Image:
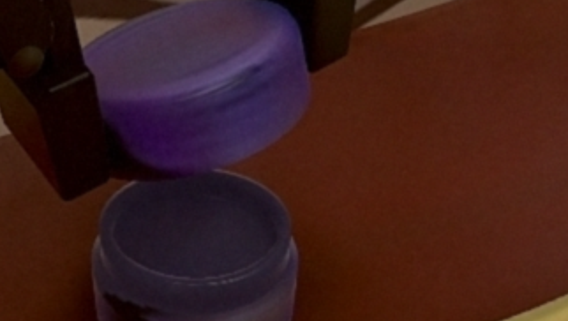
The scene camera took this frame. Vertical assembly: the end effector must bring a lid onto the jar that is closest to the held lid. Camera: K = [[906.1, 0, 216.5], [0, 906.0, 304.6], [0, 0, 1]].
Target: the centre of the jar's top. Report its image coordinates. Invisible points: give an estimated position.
(195, 222)
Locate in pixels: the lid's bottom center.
(192, 114)
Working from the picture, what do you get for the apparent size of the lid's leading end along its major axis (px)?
239 px
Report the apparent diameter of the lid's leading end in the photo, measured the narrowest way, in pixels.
107 px
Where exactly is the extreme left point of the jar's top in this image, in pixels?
(97, 221)
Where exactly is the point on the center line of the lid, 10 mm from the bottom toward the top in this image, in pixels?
(174, 51)
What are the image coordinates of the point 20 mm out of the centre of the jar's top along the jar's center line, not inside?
(195, 113)
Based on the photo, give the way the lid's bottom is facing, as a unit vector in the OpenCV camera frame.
[0.24, 0.76, 0.61]
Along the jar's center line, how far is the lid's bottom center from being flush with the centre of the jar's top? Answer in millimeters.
19.8 mm
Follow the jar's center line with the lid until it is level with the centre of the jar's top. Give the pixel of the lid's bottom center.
(193, 222)
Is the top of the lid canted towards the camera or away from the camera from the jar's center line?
Away
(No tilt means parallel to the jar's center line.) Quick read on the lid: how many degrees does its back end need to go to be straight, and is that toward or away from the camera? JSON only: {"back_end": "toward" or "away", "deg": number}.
{"back_end": "toward", "deg": 4}
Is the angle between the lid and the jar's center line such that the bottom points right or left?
Right
